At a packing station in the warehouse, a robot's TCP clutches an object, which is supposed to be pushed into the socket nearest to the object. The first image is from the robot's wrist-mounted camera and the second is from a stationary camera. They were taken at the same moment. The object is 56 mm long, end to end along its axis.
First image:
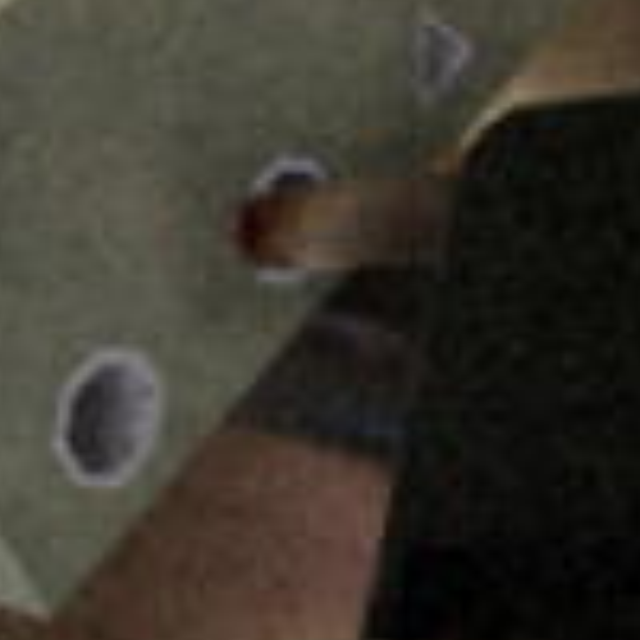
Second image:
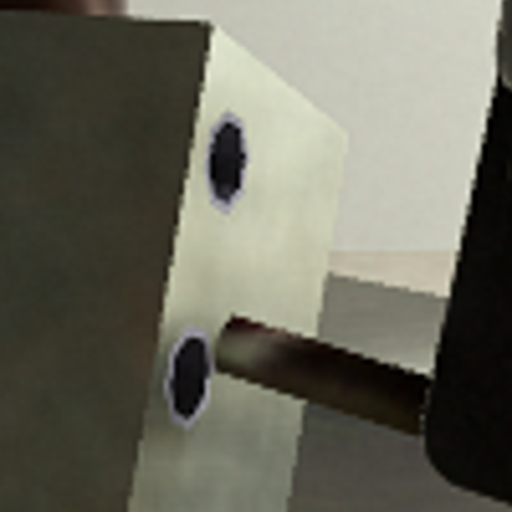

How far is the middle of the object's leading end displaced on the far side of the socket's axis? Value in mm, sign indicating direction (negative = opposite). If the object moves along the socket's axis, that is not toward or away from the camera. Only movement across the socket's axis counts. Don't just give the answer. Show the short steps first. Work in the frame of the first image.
The first image: leading end at (265, 230), socket at (289, 221)
The second image: leading end at (227, 344), socket at (189, 377)
Let g be the gap along the axis, d the offset away from the first image's camera, and s the offset downward in the first image
s ≈ 0.7 mm
In the first image it looks -1.1 mm out along the axis: 0.75 g + 0.66 d = -1.1
In the second image it looks 2.3 mm out along the axis: 0.9 g - 0.35 d - 0.26 s = 2.3
Solving: g = 1.5 mm, d = -3.3 mm
Answer: -3.3
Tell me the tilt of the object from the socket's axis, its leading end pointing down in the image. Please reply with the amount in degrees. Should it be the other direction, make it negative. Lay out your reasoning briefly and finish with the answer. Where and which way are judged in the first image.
Leading end at (265, 230)
10 mm back along its center line: (426, 215)
If it were straight, that would be at (416, 253)
The difference has a component of 39.0 px up in the image
At about 20.22 px/mm, that's 39.0 / 20.22 = 1.9 mm
Its tail end leans asin(1.9 / 10) = 11° that way, so its leading end points down in the image
Answer: 11
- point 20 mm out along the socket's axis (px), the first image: (598, 268)
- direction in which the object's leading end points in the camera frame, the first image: [-0.89, 0.09, 0.45]
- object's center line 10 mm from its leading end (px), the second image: (360, 386)
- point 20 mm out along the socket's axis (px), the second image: (468, 408)
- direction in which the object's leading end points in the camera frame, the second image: [-0.93, -0.29, 0.24]
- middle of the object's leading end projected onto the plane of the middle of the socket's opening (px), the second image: (208, 342)
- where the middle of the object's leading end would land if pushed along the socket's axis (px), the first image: (244, 227)
